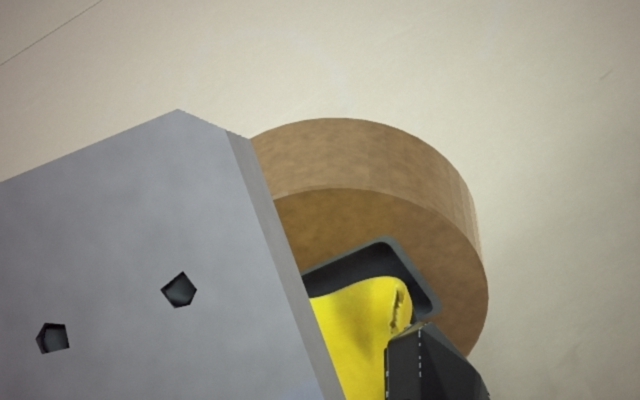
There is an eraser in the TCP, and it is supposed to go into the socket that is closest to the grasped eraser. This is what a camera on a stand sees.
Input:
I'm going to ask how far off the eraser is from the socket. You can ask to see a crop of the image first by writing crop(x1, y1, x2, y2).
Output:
crop(120, 80, 440, 400)
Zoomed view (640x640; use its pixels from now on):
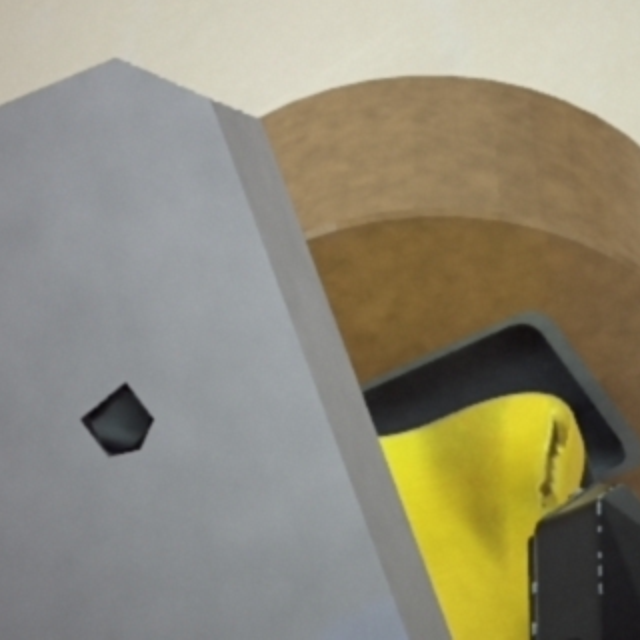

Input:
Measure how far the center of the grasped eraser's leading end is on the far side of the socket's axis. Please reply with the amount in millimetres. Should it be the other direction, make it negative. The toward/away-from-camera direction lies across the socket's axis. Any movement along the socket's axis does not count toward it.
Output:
-0.1

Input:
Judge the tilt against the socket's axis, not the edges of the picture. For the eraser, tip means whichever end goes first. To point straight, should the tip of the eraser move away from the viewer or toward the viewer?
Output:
toward

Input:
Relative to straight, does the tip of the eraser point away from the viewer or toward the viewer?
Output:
away

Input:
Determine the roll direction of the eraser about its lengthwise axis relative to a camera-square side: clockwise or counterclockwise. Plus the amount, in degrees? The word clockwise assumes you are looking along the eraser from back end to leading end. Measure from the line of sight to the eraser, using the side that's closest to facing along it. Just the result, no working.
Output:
counterclockwise, 12°

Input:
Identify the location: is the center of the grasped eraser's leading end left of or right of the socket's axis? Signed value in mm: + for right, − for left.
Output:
0.0

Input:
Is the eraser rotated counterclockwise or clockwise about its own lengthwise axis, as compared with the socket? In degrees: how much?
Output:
clockwise, 12°

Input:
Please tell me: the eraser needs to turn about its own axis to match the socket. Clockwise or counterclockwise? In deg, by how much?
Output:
counterclockwise, 12°

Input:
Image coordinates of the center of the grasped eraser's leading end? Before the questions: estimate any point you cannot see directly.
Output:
(433, 490)

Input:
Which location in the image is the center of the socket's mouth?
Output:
(431, 455)

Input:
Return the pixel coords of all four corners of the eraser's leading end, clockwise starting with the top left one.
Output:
(267, 453), (541, 376), (595, 526), (328, 600)

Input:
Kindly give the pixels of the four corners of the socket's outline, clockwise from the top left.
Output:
(228, 452), (533, 315), (632, 459), (334, 589)

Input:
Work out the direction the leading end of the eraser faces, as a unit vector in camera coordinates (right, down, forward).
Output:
[-0.06, -0.56, 0.82]

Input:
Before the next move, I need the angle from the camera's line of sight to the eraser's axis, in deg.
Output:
38°

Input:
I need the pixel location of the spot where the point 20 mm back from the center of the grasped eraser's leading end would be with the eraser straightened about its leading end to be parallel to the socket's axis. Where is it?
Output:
(440, 612)

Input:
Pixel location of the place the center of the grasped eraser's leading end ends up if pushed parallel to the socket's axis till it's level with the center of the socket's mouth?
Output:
(431, 455)
